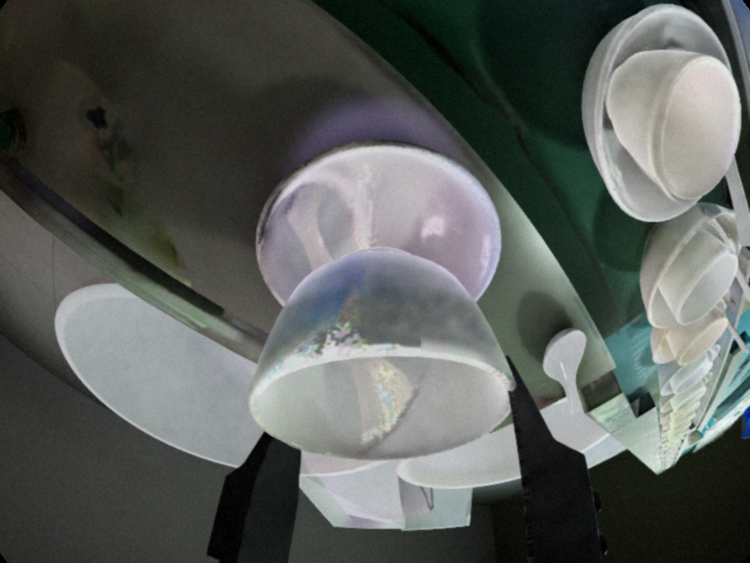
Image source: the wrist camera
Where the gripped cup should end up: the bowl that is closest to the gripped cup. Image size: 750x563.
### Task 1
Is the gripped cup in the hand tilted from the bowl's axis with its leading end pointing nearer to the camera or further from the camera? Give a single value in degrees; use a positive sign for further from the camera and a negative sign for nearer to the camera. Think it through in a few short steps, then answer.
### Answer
If it were straight, the gripped cup would be seen about 43° from end-on
It's seen about 44° from end-on
Its back end leans 44 - 43 = 1° further from the camera, so its leading end points nearer to the camera
So: -1
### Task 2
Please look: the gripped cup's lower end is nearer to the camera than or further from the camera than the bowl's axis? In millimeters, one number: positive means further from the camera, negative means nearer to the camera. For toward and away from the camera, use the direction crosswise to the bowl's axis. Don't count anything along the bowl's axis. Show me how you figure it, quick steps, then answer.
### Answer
Leading end at [378, 293], bowl at [379, 265]
Gap along the axis ≈ 4.3 mm
Pushed straight in, it lands at [377, 285]
Its miss has a component of 19.9 px further from the camera
Scale that way ≈ 2.14 px/mm
Offset = 19.9 / 2.14 = 9.3 mm
So: +9.3
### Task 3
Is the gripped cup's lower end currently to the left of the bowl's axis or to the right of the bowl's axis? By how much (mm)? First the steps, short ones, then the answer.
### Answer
Leading end at [378, 293], bowl at [379, 265]
Gap along the axis ≈ 4.3 mm
Pushed straight in, it lands at [377, 285]
Its miss has a component of 2.7 px to the left
Scale that way ≈ 2.78 px/mm
Offset = 2.7 / 2.78 = 1.0 mm
So: left, 1.0 mm
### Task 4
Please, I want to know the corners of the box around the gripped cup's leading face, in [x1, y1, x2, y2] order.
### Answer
[319, 245, 435, 330]
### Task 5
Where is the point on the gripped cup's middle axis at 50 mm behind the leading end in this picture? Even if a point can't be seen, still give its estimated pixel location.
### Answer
[383, 426]
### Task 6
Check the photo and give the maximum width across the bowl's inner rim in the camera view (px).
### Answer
234 px
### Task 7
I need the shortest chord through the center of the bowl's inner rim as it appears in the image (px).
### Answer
190 px
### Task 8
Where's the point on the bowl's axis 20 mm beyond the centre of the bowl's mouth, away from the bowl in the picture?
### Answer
[381, 306]
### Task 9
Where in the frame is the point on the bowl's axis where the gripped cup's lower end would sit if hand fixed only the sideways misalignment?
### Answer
[380, 273]
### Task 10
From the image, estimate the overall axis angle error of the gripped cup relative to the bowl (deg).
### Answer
1°
